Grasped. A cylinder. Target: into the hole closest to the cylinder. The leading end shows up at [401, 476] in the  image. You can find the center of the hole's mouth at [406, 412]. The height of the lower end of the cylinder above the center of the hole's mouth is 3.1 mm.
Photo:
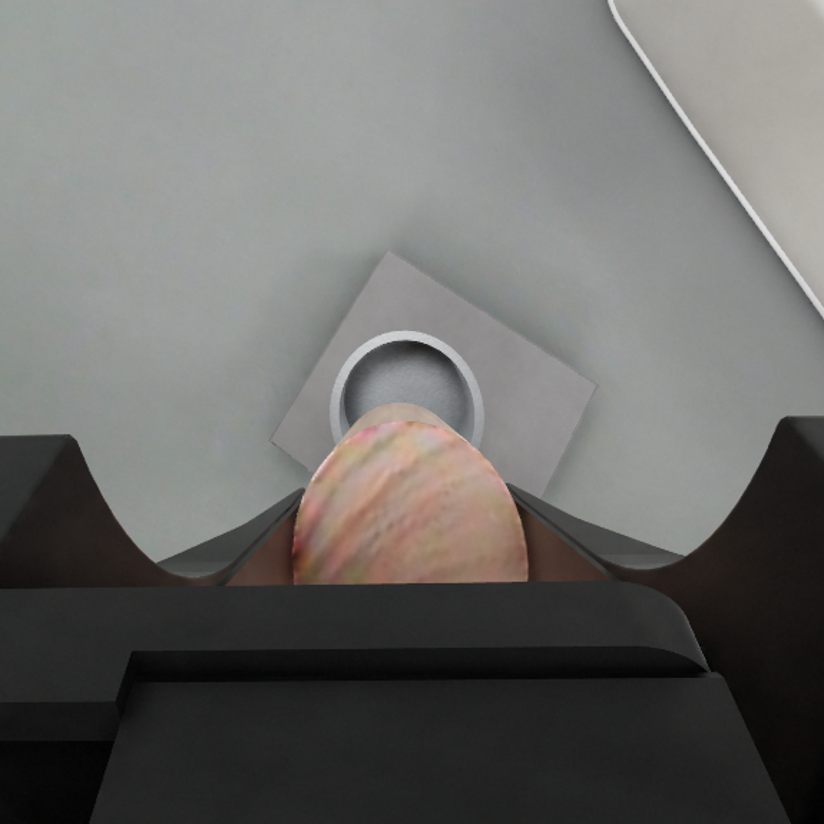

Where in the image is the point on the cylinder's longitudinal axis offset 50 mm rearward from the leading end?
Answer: [404, 506]
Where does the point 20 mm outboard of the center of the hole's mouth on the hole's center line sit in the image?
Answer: [408, 423]
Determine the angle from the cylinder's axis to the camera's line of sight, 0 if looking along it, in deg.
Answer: 8°
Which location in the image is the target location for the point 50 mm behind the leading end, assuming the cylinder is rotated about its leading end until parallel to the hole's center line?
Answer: [405, 532]
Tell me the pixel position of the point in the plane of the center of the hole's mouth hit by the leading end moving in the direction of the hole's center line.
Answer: [401, 473]
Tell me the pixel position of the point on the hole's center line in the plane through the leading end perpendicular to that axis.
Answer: [406, 413]
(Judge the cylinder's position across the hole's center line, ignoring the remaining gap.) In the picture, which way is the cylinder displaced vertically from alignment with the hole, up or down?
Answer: Down
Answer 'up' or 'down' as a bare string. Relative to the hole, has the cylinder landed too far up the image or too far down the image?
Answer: down
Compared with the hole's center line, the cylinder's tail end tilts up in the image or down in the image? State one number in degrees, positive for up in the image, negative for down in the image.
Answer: 6
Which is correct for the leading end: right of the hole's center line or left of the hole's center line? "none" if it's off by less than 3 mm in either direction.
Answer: none
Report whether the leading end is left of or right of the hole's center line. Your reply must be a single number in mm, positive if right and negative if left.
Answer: -2.2
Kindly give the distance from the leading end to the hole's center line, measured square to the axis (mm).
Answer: 18.8 mm
